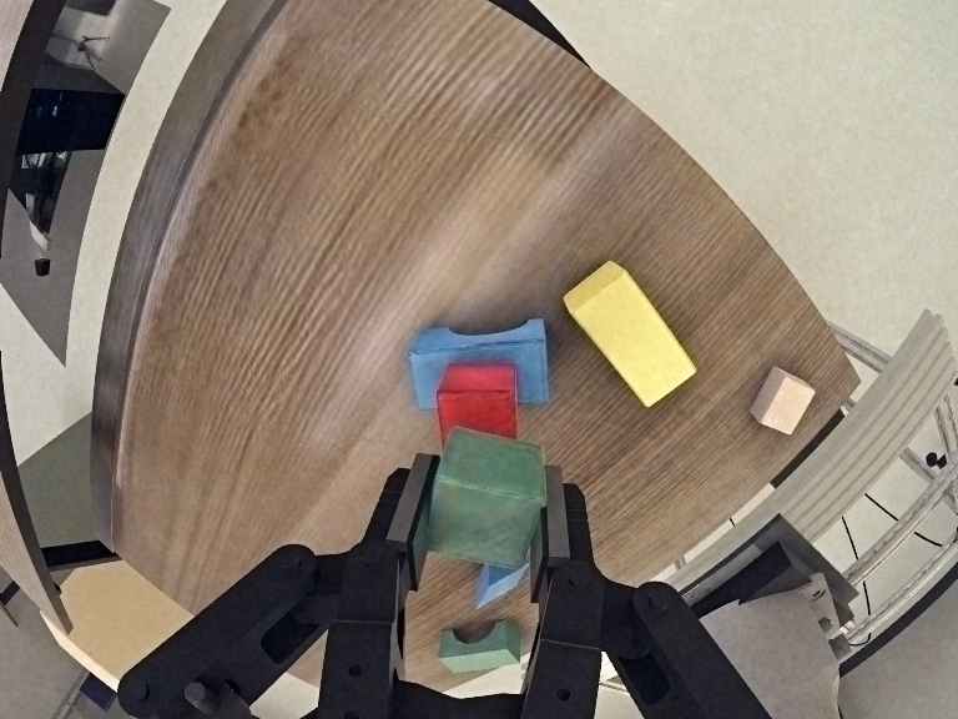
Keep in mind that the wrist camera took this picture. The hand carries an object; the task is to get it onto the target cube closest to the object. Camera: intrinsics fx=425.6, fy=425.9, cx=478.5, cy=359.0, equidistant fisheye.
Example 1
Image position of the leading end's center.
(488, 470)

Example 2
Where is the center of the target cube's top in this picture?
(477, 427)

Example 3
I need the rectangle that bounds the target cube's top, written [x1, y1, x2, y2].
[435, 393, 516, 458]

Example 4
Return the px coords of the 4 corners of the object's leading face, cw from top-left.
(451, 423), (545, 444), (521, 511), (436, 492)

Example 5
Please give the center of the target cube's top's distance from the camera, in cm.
16.1 cm

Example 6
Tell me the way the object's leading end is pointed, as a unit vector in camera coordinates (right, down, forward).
[0.09, -0.35, 0.93]

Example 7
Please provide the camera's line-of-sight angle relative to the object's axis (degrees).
35.9°

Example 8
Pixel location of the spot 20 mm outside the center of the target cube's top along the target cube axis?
(472, 458)

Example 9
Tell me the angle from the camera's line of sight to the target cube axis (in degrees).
31.7°

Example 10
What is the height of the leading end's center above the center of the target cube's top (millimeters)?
23.2 mm

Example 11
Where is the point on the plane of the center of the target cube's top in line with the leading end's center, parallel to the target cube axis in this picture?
(492, 433)

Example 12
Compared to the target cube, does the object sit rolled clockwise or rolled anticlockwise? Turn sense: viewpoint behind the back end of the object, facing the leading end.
Clockwise

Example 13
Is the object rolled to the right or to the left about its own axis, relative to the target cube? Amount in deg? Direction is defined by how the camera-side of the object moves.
Right, 14.9°

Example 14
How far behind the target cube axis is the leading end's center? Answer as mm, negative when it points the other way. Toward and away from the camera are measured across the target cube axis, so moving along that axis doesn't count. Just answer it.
+2.0

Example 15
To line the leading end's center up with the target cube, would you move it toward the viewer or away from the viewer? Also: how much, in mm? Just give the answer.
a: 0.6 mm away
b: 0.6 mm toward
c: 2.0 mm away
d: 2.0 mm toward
d

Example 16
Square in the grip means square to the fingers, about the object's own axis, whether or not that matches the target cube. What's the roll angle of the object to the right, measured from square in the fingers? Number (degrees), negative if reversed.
+9.3
